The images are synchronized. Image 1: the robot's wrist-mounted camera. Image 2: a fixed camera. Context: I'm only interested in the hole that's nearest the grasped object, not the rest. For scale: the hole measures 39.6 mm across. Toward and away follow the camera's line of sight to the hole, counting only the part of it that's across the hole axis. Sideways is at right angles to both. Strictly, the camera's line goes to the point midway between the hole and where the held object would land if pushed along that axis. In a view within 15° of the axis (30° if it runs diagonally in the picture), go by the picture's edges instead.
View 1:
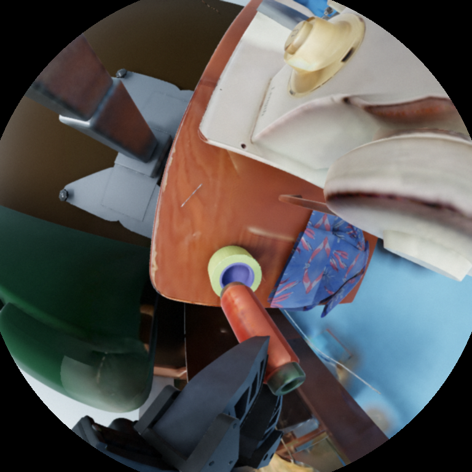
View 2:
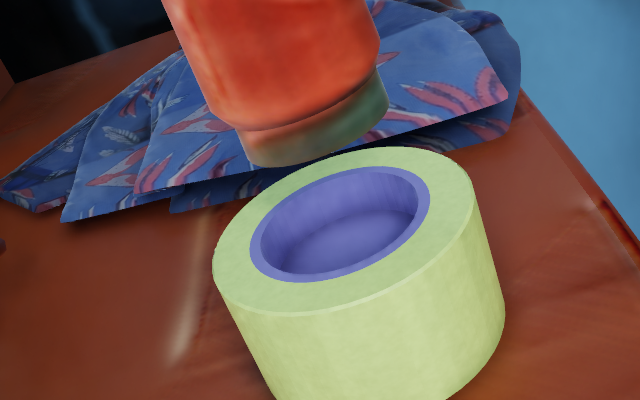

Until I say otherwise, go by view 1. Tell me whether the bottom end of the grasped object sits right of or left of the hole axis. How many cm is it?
Left, 1.1 cm
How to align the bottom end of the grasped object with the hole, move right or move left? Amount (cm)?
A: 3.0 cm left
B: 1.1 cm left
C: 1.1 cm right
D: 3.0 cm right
C
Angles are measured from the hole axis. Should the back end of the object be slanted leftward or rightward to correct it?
It should be slanted leftward.
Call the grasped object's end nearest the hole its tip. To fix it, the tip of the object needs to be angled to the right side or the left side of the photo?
It needs to be angled to the right side.
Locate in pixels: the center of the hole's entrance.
(237, 279)
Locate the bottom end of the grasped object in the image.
(234, 294)
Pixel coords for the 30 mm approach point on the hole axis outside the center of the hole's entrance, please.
(244, 291)
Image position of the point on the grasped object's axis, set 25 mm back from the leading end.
(242, 307)
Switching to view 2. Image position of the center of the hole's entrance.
(337, 219)
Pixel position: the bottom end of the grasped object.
(316, 125)
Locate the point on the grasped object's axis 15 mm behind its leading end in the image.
(289, 60)
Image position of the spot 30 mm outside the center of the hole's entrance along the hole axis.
(295, 110)
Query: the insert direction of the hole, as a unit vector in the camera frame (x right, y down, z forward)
[0.32, 0.81, 0.50]
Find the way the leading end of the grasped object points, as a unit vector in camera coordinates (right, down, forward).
[0.36, 0.82, 0.45]
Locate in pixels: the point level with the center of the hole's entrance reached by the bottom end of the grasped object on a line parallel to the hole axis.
(359, 238)
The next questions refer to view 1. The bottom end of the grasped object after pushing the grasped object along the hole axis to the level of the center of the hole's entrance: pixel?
(228, 281)
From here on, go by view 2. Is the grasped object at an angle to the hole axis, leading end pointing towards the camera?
Yes
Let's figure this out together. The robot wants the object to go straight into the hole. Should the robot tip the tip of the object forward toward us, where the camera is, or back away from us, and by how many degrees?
Back away from us, 3 degrees.
